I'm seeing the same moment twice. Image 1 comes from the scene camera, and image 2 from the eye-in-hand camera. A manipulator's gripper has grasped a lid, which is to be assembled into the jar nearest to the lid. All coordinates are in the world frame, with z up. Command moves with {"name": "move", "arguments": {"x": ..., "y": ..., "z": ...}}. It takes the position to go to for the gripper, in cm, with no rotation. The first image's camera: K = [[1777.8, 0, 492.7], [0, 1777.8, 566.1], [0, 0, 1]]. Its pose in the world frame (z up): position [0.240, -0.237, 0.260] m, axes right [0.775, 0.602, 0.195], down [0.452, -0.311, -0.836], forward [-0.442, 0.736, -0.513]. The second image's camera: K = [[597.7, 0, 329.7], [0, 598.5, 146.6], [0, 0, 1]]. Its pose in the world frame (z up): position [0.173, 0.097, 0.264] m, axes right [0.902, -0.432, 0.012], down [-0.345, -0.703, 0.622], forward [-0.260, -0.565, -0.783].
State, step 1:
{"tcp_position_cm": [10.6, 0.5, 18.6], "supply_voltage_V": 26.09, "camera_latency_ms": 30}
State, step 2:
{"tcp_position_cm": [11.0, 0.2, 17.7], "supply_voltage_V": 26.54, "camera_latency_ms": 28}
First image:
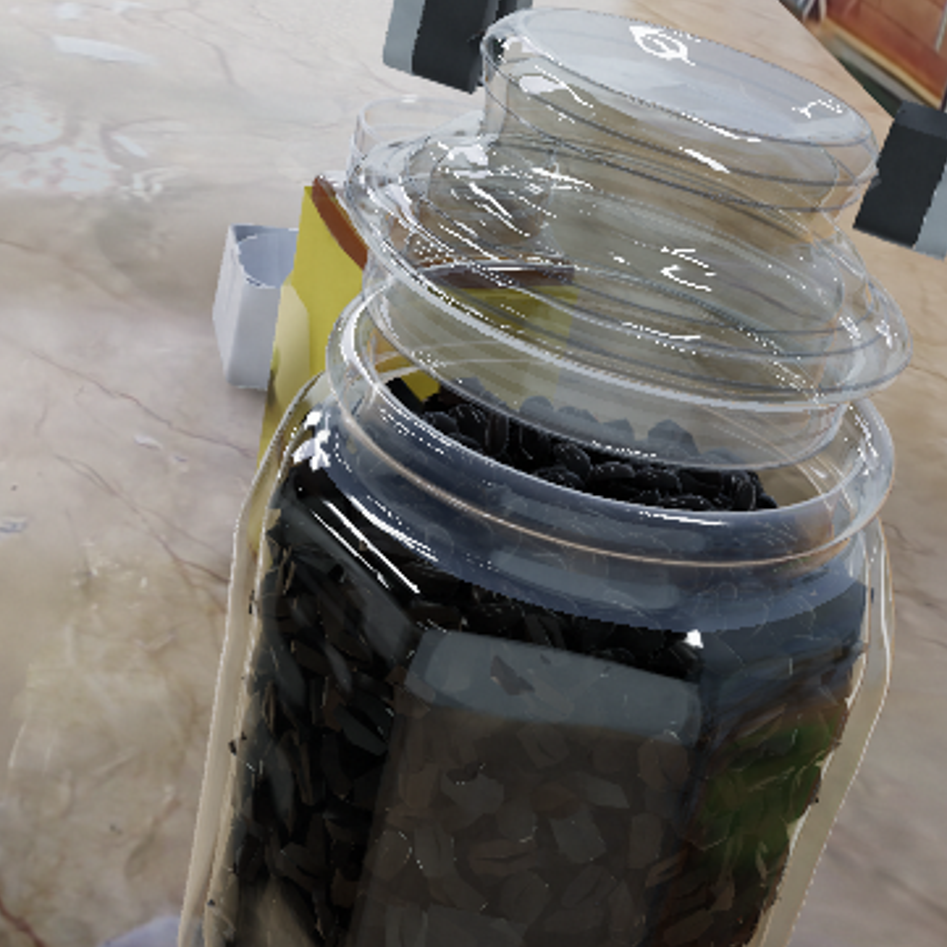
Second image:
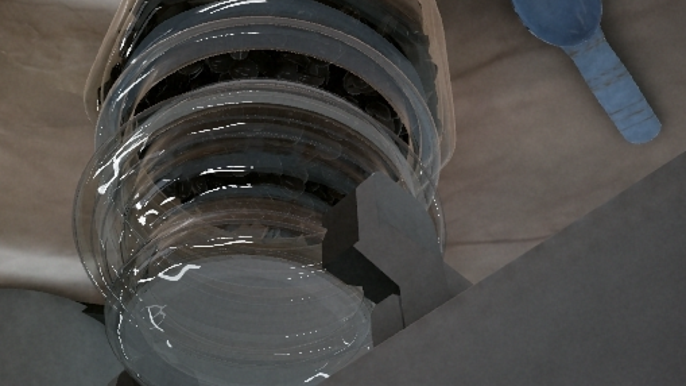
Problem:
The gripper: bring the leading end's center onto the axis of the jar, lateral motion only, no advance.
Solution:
{"name": "move", "arguments": {"x": 11.2, "y": 0.6, "z": 17.7}}
